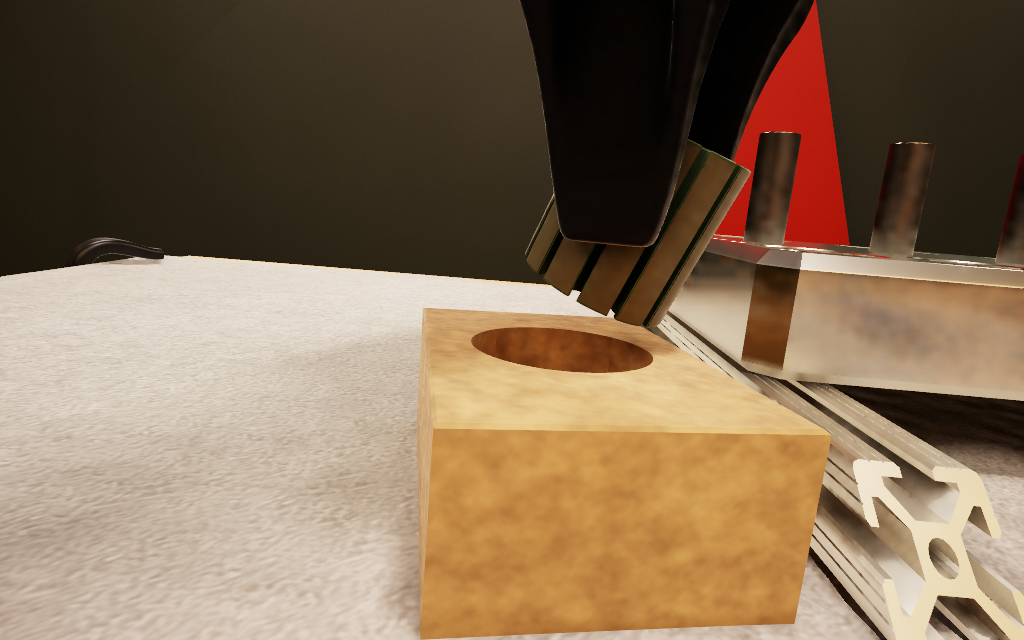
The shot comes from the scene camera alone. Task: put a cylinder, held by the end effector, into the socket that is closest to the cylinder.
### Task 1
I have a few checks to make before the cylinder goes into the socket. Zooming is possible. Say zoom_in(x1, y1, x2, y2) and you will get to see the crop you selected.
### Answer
zoom_in(420, 110, 780, 470)
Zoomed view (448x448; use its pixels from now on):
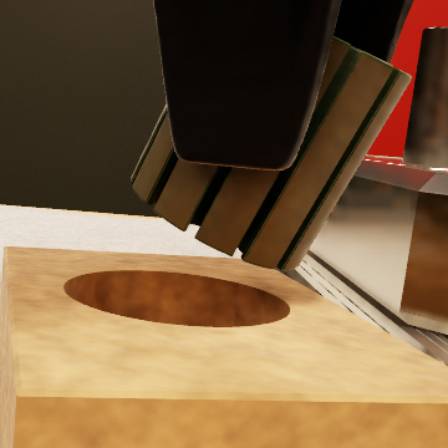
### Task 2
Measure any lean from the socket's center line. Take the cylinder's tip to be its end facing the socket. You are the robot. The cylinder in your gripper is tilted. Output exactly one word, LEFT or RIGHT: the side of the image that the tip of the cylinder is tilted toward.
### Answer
LEFT
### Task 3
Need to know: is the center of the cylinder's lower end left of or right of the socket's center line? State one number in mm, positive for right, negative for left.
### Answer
+6.3
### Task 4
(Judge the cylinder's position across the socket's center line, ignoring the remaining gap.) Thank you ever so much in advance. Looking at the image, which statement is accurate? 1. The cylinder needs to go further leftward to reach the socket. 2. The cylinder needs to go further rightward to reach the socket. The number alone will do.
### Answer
1
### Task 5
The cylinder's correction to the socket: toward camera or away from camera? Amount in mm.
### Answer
Toward camera, 14.6 mm.
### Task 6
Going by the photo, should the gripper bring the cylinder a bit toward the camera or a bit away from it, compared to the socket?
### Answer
A bit toward the camera, 14.6 mm.
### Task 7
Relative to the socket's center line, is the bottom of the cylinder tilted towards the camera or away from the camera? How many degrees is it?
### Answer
away, 9 degrees
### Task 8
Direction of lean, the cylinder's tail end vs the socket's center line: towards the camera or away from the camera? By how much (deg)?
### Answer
towards, 9 degrees
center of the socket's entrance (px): (175, 294)
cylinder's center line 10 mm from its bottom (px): (237, 178)
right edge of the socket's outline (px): (289, 307)
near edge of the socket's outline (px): (169, 324)
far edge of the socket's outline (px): (180, 273)
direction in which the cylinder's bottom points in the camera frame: [-0.41, 0.84, 0.36]
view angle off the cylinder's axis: 75 degrees
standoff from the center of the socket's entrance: 14.0 mm
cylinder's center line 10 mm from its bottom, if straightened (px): (220, 172)
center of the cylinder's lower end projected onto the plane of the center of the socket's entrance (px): (207, 283)
